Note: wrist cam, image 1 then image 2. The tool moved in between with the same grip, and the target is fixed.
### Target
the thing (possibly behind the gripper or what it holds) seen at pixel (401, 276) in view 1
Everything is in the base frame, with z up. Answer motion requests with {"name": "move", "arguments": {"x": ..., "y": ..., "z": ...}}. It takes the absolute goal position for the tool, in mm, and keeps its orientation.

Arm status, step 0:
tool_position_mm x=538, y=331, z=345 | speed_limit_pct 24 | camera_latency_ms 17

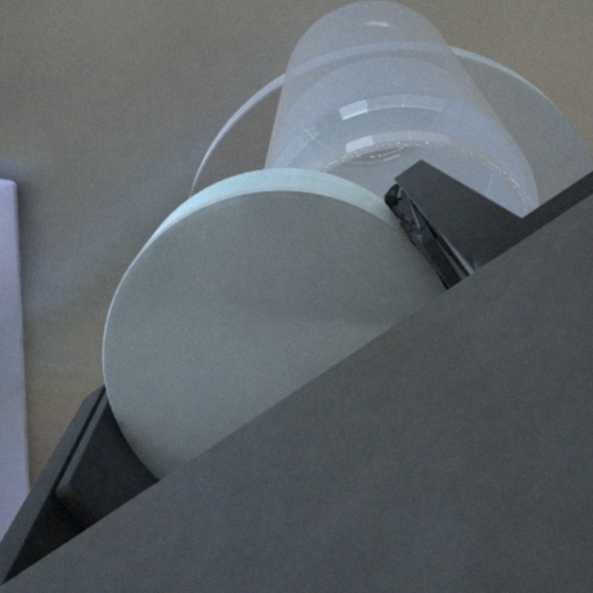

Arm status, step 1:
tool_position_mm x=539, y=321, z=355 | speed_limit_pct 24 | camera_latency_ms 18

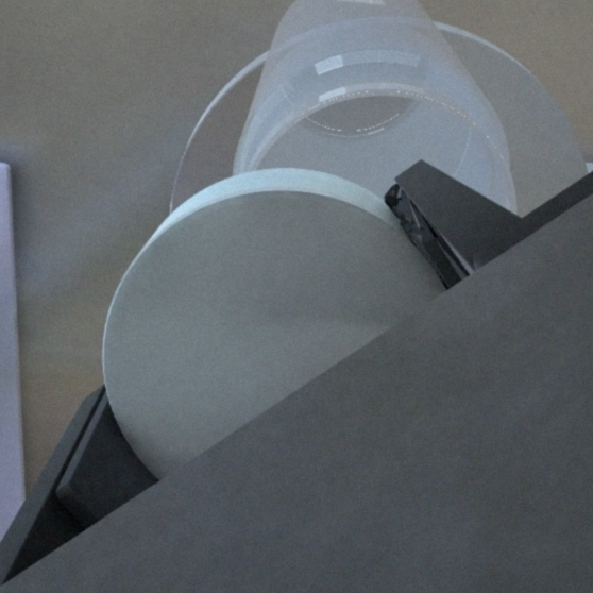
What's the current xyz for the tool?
x=539, y=321, z=355
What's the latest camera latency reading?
18 ms
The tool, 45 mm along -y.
{"name": "move", "arguments": {"x": 539, "y": 276, "z": 355}}
